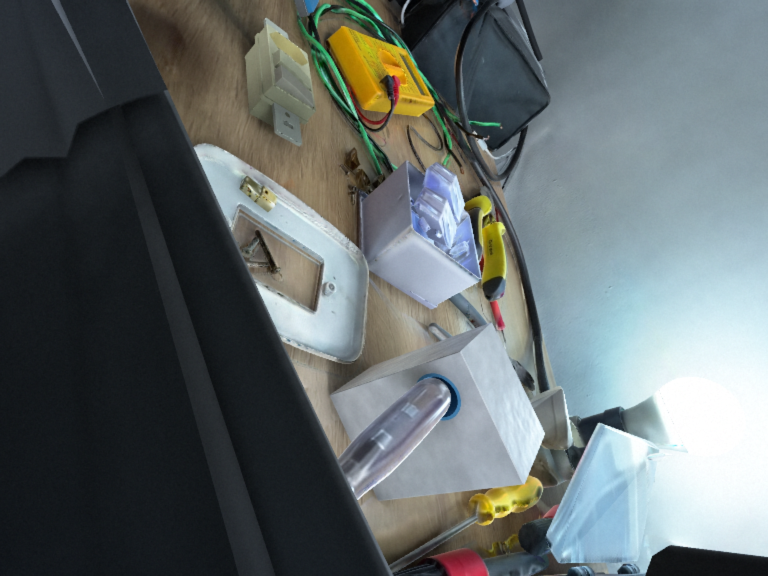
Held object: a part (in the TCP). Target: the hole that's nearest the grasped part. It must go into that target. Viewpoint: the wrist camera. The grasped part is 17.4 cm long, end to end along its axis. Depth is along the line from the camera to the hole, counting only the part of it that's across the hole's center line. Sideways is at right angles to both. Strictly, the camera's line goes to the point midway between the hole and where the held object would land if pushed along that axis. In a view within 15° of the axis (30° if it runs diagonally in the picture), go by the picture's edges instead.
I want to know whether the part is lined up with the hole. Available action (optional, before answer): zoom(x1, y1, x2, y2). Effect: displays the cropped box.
zoom(300, 300, 480, 480)
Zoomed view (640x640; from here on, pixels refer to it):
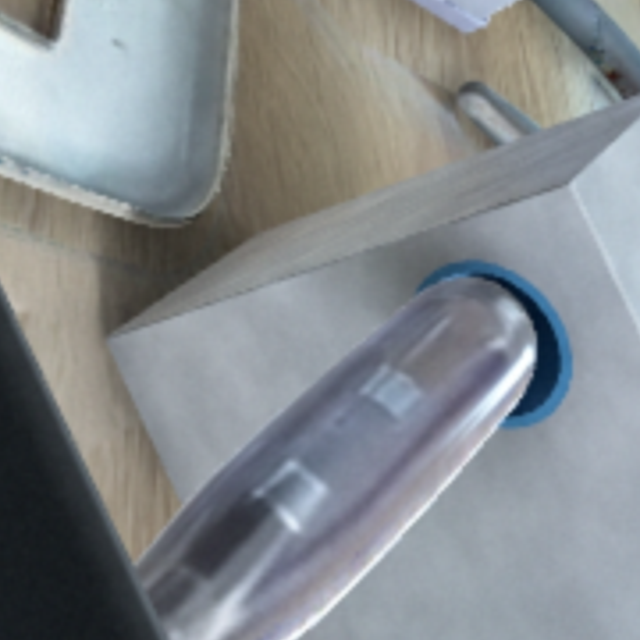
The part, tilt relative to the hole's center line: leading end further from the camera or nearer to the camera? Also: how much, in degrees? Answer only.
1° further
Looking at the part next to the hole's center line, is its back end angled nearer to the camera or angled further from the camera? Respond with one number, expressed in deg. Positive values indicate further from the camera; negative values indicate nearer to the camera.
-1
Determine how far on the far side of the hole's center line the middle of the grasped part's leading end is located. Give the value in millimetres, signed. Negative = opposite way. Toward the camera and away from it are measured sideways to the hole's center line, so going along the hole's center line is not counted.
-4
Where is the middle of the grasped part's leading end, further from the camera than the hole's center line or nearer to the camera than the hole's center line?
nearer
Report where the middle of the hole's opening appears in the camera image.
(487,345)
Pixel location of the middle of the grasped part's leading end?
(485,329)
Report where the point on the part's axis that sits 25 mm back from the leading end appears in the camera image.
(390,422)
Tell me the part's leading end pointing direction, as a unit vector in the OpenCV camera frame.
[0.52, -0.20, 0.83]
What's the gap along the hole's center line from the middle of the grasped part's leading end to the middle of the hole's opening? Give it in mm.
3 mm
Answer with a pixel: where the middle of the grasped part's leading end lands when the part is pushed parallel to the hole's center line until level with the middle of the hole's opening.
(496,317)
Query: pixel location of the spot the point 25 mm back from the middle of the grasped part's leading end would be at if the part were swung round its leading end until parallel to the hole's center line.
(389,426)
